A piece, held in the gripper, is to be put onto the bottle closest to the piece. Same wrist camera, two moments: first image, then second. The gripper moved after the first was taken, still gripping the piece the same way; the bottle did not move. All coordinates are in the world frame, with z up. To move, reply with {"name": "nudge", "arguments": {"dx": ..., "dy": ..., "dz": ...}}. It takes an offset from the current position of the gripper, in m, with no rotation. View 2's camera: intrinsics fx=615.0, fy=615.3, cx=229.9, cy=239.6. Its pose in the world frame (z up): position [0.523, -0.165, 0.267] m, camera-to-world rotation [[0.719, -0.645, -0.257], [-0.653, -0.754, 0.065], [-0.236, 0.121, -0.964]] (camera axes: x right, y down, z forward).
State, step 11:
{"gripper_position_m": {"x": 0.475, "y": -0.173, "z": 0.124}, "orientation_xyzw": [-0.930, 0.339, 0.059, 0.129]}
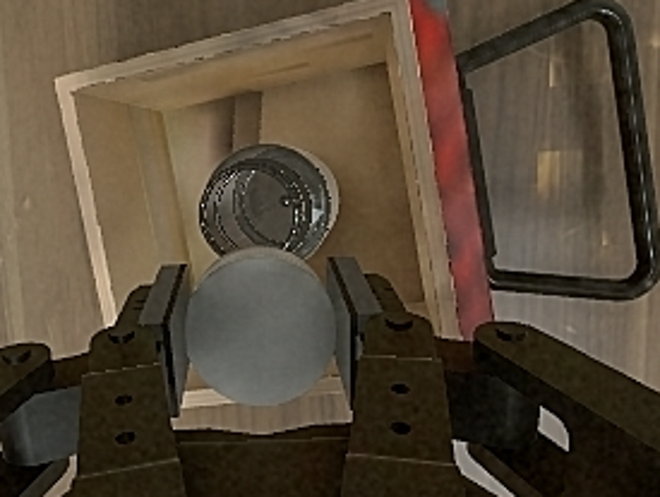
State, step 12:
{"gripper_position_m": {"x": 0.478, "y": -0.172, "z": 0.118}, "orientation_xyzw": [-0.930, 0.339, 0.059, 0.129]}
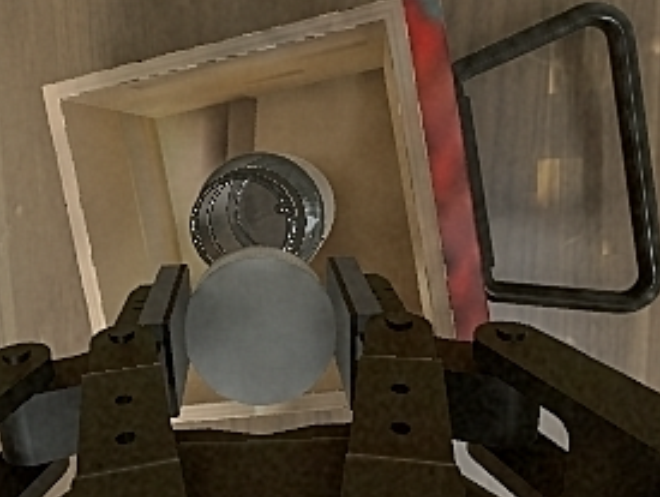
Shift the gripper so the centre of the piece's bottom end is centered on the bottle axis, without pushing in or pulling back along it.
{"name": "nudge", "arguments": {"dx": 0.005, "dy": 0.023, "dz": 0.000}}

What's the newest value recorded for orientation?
[-0.930, 0.339, 0.059, 0.129]

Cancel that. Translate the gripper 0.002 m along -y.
{"name": "nudge", "arguments": {"dx": 0.000, "dy": -0.002, "dz": 0.000}}
